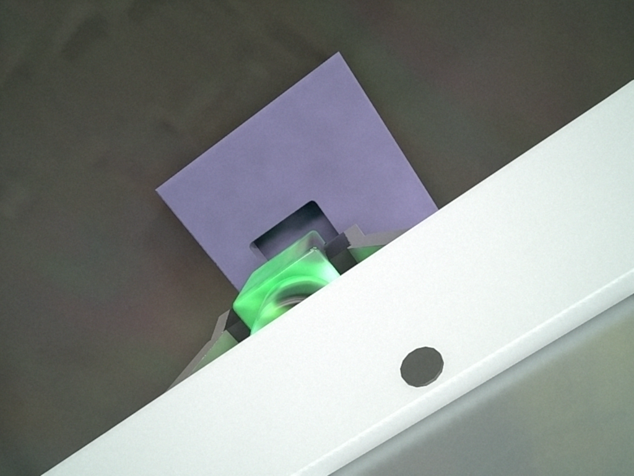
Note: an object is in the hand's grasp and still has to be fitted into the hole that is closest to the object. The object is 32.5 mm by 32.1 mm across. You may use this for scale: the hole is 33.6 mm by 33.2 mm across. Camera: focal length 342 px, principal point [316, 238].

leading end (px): [306, 282]
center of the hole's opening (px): [304, 253]
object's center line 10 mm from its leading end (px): [305, 290]
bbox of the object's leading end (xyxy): [250, 227, 361, 334]
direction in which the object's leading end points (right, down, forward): [-0.02, -0.18, 0.98]
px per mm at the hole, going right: 2.4
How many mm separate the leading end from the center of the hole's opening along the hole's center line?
Hard to tell from nearly end-on: roughly 0 to 13 mm. A look from the side would settle it.
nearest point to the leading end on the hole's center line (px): [304, 257]
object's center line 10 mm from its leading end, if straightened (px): [306, 291]
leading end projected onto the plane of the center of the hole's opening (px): [305, 277]
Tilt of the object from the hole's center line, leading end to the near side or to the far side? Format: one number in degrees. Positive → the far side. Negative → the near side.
+2
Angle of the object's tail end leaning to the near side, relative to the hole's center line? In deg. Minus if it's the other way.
+2
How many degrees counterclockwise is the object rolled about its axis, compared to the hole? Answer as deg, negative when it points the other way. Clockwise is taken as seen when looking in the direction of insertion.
+1
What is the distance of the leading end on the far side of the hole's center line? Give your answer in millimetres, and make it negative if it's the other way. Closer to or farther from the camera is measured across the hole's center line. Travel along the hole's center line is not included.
+10.4
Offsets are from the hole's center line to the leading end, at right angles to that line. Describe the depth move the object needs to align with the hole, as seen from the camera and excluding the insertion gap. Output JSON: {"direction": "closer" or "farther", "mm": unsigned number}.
{"direction": "closer", "mm": 10.4}
